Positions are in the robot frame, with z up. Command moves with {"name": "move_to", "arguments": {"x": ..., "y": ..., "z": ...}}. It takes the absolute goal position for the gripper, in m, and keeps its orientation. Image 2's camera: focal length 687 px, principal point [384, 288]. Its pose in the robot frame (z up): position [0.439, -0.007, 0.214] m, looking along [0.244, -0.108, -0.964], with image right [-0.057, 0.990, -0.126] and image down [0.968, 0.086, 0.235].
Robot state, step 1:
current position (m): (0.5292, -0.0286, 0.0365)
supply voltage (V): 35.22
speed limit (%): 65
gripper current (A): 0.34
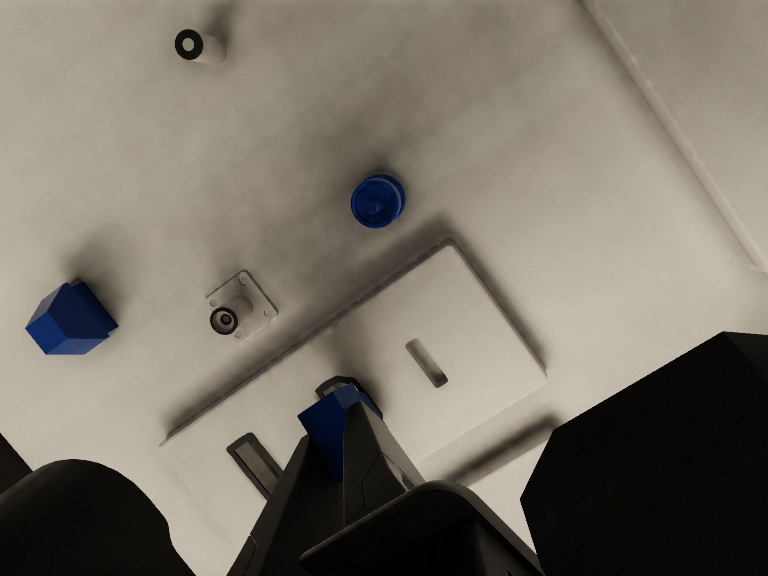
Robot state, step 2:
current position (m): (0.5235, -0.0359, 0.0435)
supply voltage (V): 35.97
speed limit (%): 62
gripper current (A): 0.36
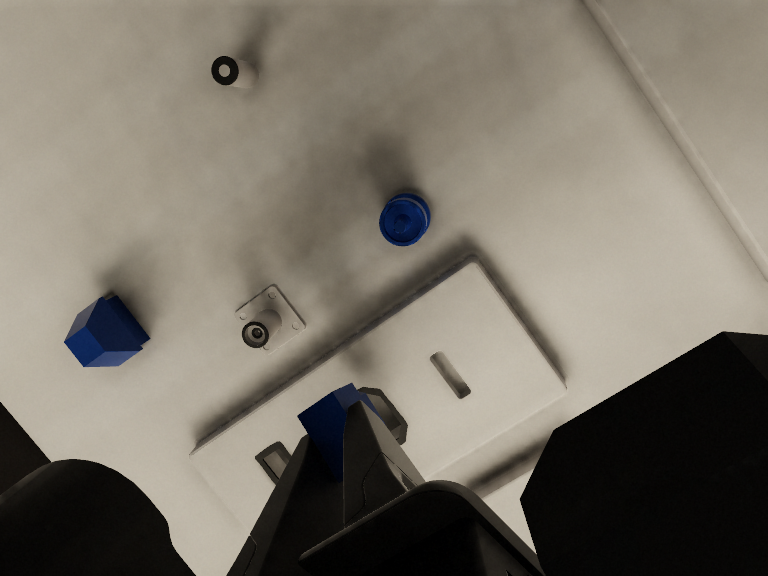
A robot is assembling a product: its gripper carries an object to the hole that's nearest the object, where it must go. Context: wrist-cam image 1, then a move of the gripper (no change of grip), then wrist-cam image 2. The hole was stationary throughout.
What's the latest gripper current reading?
0.36 A
